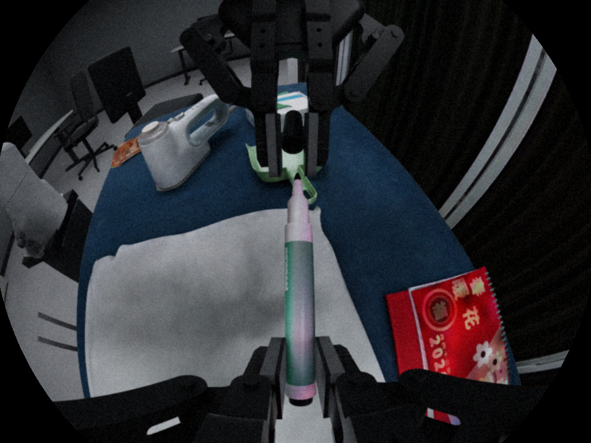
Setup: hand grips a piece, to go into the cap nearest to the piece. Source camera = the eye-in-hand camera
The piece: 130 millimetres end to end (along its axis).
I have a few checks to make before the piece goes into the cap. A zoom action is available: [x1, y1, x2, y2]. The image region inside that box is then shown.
[250, 110, 380, 240]
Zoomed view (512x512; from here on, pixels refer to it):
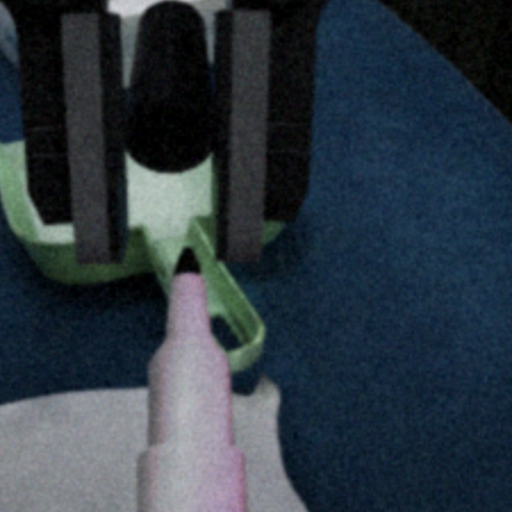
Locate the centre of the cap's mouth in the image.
(169, 137)
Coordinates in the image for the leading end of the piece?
(187, 249)
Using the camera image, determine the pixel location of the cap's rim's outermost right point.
(206, 137)
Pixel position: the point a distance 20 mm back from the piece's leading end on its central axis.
(189, 365)
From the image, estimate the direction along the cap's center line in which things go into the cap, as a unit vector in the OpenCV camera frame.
[0.00, -0.82, 0.58]
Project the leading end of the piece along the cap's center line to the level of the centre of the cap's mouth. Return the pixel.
(186, 164)
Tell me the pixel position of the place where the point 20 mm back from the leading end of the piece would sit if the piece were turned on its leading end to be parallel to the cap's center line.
(188, 345)
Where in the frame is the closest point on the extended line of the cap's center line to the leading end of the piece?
(168, 220)
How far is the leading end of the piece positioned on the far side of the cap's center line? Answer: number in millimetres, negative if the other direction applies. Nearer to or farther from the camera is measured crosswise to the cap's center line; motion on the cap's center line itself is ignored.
5.7
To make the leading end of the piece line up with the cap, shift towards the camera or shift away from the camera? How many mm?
5.7 mm towards
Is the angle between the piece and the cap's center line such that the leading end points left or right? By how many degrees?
1 degree left
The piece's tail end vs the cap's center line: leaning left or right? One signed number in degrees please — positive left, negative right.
-1
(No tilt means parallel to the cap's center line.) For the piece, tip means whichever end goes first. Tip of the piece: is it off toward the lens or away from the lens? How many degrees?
Toward the lens, 14°
